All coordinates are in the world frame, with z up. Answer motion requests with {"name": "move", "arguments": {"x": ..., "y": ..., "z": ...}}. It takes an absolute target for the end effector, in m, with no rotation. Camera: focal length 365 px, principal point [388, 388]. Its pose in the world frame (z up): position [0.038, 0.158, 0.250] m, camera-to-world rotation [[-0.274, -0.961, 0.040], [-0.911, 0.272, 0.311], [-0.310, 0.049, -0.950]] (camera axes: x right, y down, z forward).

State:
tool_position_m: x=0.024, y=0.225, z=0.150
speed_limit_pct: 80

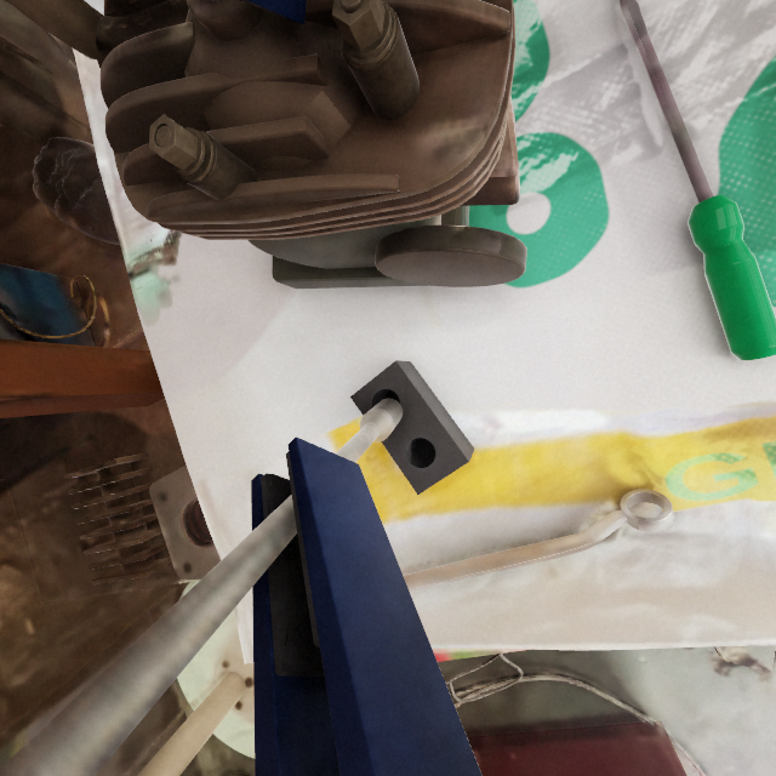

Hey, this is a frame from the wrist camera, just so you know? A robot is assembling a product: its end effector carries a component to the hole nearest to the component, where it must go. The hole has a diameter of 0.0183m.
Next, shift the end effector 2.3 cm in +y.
{"name": "move", "arguments": {"x": 0.024, "y": 0.248, "z": 0.150}}
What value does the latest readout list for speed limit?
80%
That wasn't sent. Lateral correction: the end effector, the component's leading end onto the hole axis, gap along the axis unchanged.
{"name": "move", "arguments": {"x": 0.029, "y": 0.227, "z": 0.150}}
